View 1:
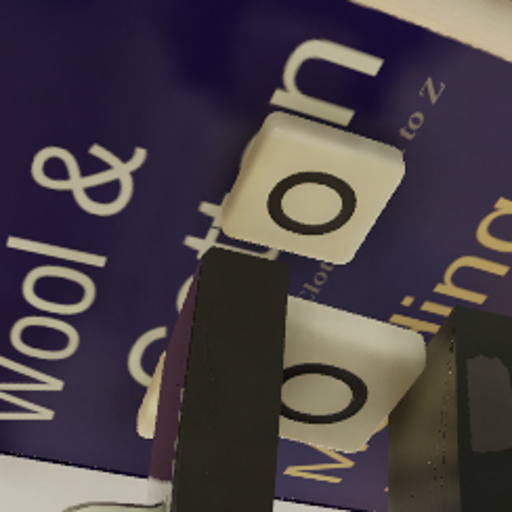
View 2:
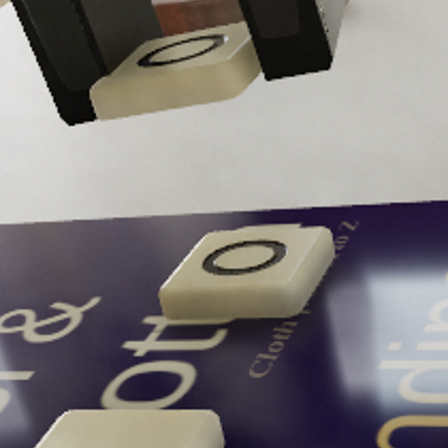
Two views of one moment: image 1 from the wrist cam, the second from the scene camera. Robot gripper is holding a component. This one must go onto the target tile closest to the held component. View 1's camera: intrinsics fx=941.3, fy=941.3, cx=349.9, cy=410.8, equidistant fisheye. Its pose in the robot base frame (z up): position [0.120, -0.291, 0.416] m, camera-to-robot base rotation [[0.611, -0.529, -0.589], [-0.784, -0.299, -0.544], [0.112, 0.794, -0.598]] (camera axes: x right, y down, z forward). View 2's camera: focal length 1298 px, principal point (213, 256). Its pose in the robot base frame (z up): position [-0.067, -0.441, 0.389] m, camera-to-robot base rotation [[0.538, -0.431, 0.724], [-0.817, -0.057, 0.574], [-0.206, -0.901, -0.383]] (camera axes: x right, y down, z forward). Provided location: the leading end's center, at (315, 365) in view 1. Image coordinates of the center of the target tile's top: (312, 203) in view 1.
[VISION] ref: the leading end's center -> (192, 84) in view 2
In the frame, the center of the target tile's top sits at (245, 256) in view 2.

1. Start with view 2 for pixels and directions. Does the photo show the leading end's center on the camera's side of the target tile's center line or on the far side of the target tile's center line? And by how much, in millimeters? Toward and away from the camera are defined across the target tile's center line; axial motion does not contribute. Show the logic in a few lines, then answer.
View 2: leading end at (192, 84), target tile at (245, 256)
View 1: leading end at (315, 365), target tile at (312, 203)
Let g be the gap along the axis, d the offset away from view 2's camera, and s the offset to the right in view 2
s ≈ -1.8 mm
In view 2 it looks 22.3 mm out along the axis: 0.92 g + 0.39 d = 22.3
In view 1 it looks 18.3 mm out along the axis: 0.65 g - 0.76 d + 0.06 s = 18.3
Solving: g = 25.3 mm, d = -2.6 mm
Answer: 2.6 mm to the camera's side
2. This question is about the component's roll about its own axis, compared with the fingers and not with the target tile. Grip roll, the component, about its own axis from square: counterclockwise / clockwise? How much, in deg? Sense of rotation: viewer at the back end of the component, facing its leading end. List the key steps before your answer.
Across its leading end, its midline runs from (124, 96) to (263, 71)
Square in the fingers, that would run from (122, 98) to (265, 69)
So it's rolled about 5° clockwise
Answer: 5° clockwise
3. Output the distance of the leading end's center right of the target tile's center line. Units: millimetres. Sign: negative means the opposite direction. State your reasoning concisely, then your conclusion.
Leading end at (192, 84), target tile at (245, 256)
Gap along the axis ≈ 25.3 mm
Pushed straight on, it lands at (233, 267)
Its miss has a component of 13.9 px left
Scale that way ≈ 7.56 px/mm
Offset = 13.9 / 7.56 = 1.8 mm
Answer: -1.8
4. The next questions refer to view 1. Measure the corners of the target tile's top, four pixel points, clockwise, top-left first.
(271, 126), (412, 169), (347, 270), (217, 238)
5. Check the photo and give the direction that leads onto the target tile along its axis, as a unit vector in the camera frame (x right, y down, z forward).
[-0.11, -0.79, 0.60]
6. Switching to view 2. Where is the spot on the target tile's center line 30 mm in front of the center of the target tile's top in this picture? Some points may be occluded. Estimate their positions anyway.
(198, 39)
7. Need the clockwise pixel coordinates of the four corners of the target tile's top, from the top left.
(204, 229), (334, 223), (292, 287), (152, 291)
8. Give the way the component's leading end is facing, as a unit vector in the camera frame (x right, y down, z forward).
[0.28, 0.89, 0.37]
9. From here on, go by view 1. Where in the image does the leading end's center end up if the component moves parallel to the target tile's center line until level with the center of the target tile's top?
(299, 219)
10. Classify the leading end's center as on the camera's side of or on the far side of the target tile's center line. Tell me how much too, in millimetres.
2.5 mm to the far side
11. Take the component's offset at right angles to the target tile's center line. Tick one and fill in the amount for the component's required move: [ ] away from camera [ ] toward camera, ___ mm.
Toward camera, 2.5 mm
